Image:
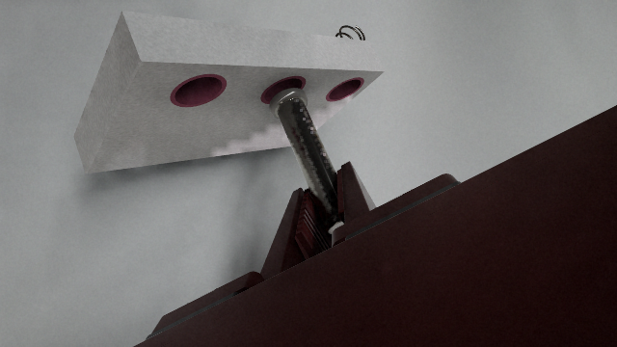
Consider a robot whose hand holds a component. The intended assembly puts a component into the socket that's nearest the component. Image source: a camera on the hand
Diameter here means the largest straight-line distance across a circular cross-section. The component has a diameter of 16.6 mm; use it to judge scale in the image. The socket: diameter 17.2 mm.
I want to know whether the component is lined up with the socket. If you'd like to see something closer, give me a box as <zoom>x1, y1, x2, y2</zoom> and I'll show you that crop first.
<zoom>190, 30, 400, 240</zoom>
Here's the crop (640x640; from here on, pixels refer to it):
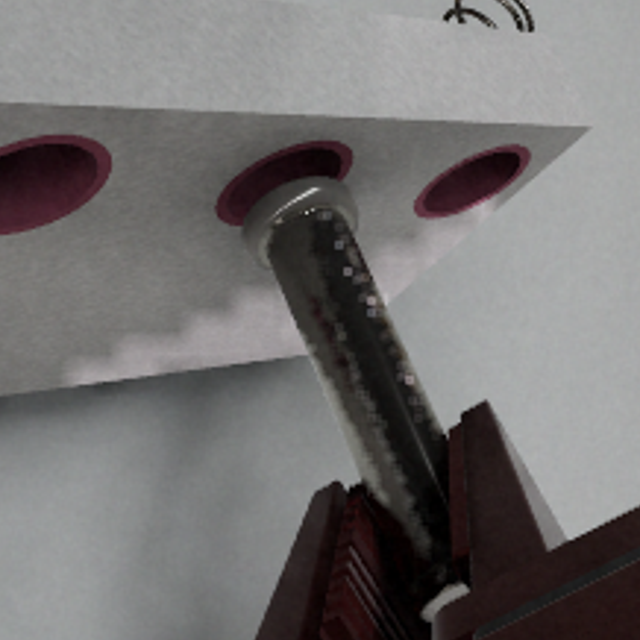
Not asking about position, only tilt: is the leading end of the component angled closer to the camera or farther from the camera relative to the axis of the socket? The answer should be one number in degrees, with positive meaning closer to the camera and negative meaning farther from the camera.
-13
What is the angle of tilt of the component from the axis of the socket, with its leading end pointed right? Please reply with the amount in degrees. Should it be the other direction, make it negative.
1
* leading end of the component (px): (297,216)
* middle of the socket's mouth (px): (285,184)
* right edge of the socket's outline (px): (341,158)
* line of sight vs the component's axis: 54°
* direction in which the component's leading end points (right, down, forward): [-0.35, -0.83, 0.44]
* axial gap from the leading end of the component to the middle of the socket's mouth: 5.0 mm
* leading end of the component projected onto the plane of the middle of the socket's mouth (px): (282,185)
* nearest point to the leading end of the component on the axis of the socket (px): (299,215)
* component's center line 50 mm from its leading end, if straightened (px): (449,546)
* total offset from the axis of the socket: 0.3 mm
